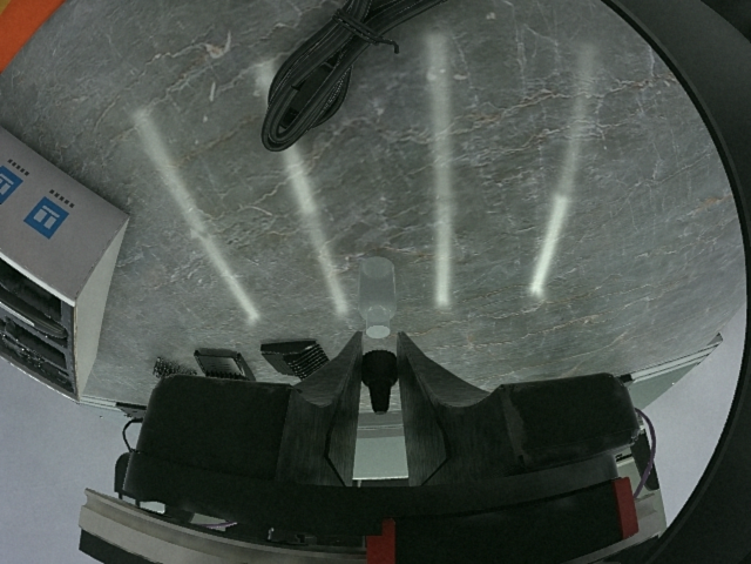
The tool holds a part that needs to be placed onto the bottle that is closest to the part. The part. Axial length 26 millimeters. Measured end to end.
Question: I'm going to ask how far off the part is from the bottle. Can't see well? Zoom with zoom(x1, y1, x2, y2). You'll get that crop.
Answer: zoom(310, 270, 480, 440)
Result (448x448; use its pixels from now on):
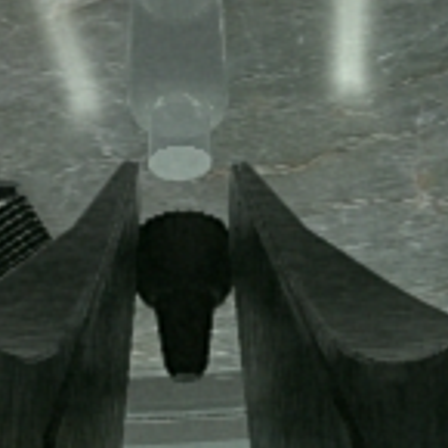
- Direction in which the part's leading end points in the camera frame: [-0.02, -0.75, 0.66]
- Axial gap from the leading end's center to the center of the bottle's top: 18.3 mm

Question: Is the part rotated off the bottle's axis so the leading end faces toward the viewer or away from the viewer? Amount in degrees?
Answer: 0°

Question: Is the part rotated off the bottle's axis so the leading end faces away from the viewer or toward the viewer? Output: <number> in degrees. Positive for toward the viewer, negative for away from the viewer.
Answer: 0

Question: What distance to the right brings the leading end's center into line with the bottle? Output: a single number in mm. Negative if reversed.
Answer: -0.3

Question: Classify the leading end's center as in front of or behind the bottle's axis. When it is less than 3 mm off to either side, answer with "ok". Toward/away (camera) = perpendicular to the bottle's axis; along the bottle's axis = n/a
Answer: In front

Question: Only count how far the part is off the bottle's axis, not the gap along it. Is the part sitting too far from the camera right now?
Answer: No
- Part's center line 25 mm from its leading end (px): (186, 375)
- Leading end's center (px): (182, 232)
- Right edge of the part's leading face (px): (228, 231)
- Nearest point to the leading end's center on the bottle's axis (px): (181, 252)
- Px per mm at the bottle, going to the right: 5.4
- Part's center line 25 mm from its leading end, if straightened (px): (185, 375)
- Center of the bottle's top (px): (179, 163)
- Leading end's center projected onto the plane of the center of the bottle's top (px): (180, 141)
